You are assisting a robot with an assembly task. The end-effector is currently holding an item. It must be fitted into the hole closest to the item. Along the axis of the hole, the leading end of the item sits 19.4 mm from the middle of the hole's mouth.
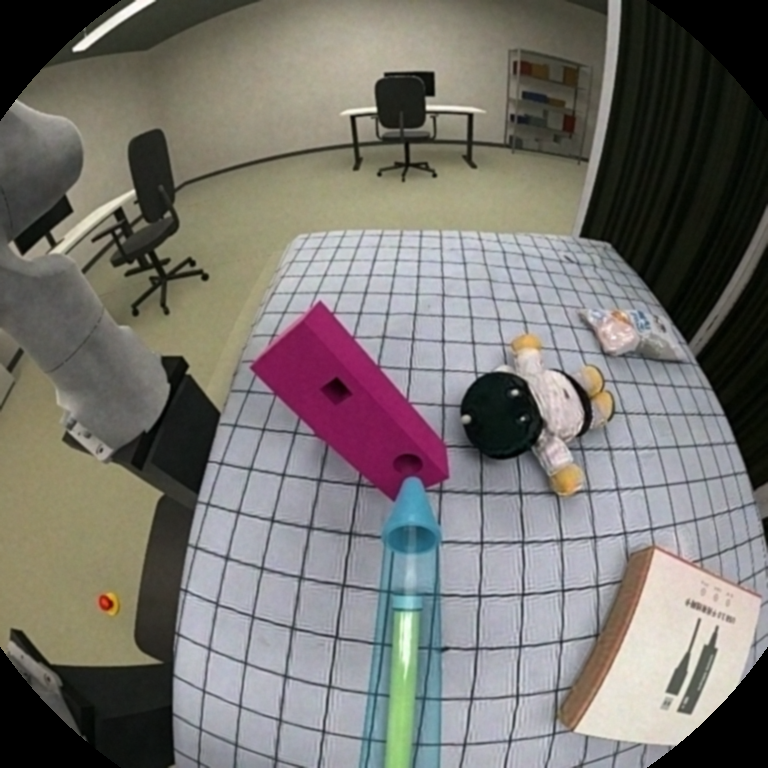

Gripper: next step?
Swing the item's back end 5° away from the camera, pivoting on its leading end. Move the item 3.3 mm left and 3.5 mm away from the camera. Then guide it straight in.
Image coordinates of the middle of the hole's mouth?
[407, 464]
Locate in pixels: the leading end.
[412, 482]
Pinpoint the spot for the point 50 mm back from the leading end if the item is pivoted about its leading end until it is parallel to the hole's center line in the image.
[410, 550]
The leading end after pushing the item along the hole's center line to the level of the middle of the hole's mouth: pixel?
[412, 461]
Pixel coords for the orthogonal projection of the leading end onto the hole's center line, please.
[407, 485]
